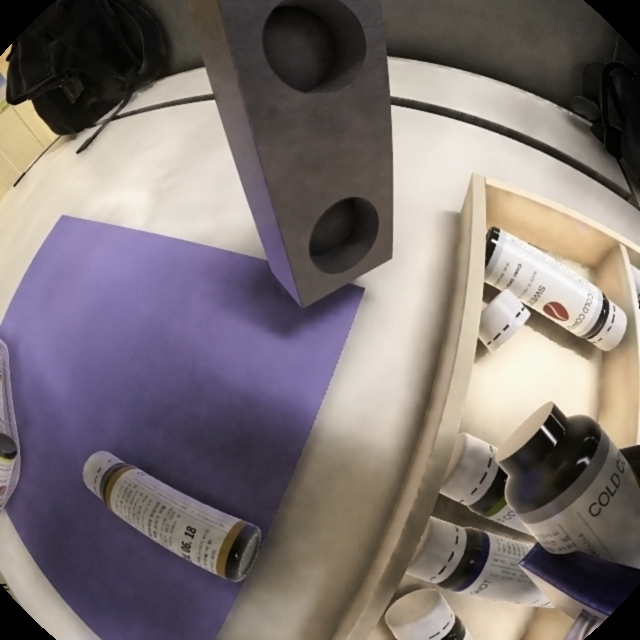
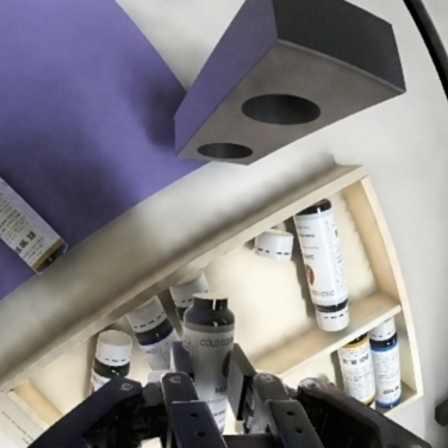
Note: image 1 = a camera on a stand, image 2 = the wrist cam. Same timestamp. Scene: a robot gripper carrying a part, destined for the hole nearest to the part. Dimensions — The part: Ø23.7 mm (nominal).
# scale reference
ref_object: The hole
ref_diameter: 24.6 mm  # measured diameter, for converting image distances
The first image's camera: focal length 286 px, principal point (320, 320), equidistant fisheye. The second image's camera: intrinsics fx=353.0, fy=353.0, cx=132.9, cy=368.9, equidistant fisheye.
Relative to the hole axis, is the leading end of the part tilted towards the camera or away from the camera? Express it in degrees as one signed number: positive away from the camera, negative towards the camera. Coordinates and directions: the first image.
-4

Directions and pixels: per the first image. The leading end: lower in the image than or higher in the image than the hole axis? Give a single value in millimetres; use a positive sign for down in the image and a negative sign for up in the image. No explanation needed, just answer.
5.8

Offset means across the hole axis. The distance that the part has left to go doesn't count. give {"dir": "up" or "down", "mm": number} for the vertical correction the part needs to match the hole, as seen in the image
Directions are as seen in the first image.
{"dir": "up", "mm": 5.8}

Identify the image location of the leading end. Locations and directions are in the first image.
(524, 431)

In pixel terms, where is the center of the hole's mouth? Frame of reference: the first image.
(346, 237)

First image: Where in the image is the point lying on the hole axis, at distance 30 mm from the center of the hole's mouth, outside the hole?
(423, 297)

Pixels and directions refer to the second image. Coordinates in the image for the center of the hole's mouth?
(225, 151)

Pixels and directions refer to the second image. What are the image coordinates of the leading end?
(210, 295)

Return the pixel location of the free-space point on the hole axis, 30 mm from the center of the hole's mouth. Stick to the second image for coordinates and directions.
(225, 216)

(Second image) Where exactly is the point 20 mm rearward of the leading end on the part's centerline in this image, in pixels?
(208, 338)

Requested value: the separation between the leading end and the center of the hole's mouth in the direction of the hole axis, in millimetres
65.8 mm

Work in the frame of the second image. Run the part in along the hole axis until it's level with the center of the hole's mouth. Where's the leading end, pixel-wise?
(213, 152)

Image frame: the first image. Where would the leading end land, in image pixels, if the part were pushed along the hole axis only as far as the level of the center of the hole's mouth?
(335, 254)
